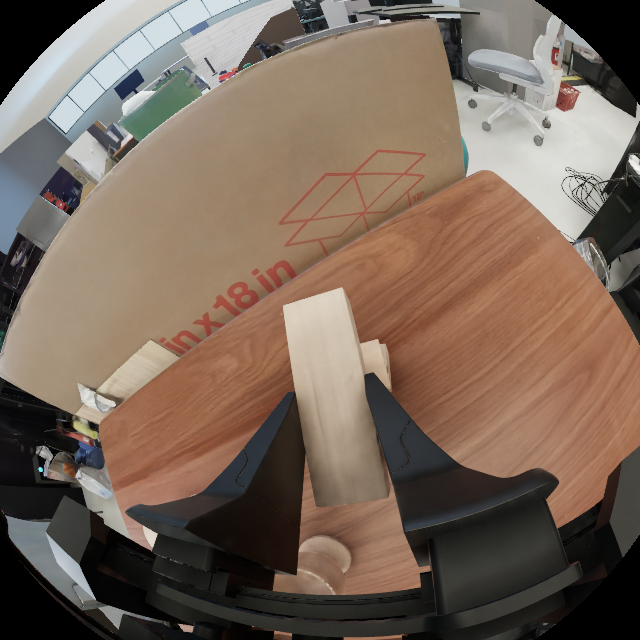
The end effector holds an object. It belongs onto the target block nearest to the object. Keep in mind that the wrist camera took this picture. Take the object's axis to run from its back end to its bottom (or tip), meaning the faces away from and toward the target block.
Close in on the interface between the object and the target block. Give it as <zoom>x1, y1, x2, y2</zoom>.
<zoom>190, 310, 490, 610</zoom>
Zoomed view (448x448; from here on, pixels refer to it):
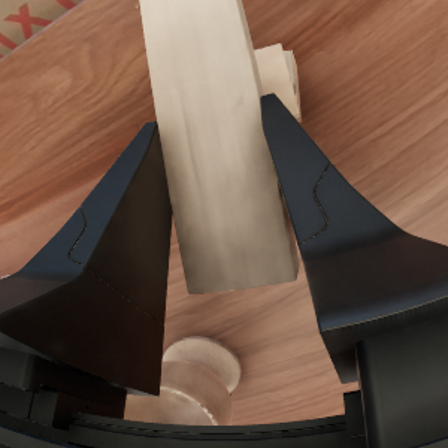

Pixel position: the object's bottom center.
x=222, y=130

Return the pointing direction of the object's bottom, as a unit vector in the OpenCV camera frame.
[0.29, 0.33, 0.90]

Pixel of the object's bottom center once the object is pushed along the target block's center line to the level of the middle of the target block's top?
x=240, y=134

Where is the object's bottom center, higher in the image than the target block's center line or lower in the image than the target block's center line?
lower

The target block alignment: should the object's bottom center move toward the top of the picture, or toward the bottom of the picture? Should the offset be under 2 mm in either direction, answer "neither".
up

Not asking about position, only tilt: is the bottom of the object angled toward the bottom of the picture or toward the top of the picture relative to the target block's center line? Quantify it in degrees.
0°

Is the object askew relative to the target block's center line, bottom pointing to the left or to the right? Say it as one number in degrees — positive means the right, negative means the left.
0

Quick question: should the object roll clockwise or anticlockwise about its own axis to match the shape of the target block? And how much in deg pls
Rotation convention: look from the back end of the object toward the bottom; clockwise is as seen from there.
0°
